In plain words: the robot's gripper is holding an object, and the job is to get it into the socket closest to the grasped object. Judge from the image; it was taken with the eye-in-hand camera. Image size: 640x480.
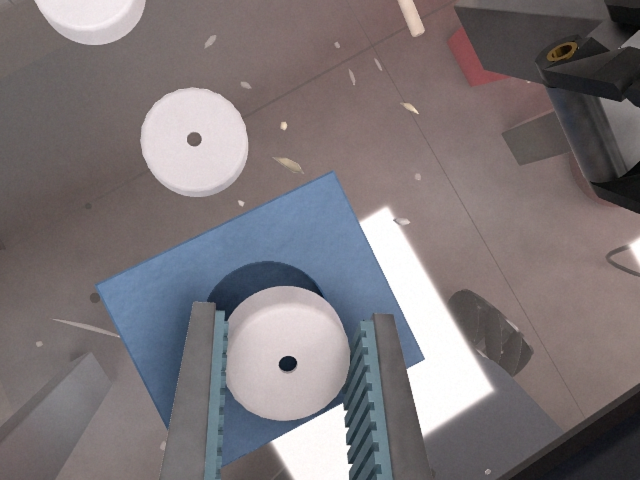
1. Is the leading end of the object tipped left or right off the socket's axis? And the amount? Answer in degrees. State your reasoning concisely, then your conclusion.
Leading end at [283, 345]
10 mm back along its center line: [287, 361]
If it were straight, that would be at [286, 351]
The difference has a component of 0.7 px right
At about 4.34 px/mm, that's 0.7 / 4.34 = 0.2 mm
Its tail end leans asin(0.2 / 10) = 1° that way, so its leading end points left
Answer: Left, 1°
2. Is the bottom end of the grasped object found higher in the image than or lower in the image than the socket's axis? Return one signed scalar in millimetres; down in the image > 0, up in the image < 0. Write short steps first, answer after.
Leading end at [283, 345], socket at [267, 327]
Gap along the axis ≈ 11.5 mm
Pushed straight in, it lands at [280, 339]
Its miss has a component of 11.7 px down in the image
Scale that way ≈ 3.81 px/mm
Offset = 11.7 / 3.81 = 3.1 mm
Answer: 3.1
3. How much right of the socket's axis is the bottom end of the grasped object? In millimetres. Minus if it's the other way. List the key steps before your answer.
Leading end at [283, 345], socket at [267, 327]
Gap along the axis ≈ 11.5 mm
Pushed straight in, it lands at [280, 339]
Its miss has a component of 12.9 px right
Scale that way ≈ 3.81 px/mm
Offset = 12.9 / 3.81 = 3.4 mm
Answer: 3.4
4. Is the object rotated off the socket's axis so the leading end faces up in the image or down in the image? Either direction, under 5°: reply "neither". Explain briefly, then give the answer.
Leading end at [283, 345]
10 mm back along its center line: [287, 361]
If it were straight, that would be at [286, 351]
The difference has a component of 10.8 px down in the image
At about 4.36 px/mm, that's 10.8 / 4.36 = 2.5 mm
Its tail end leans asin(2.5 / 10) = 14° that way, so its leading end points up in the image
Answer: Up
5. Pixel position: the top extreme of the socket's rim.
[267, 261]
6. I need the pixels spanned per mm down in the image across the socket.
3.8
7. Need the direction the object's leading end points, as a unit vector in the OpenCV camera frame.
[-0.14, -0.23, 0.96]
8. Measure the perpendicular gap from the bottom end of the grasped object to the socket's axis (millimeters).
4.6 mm
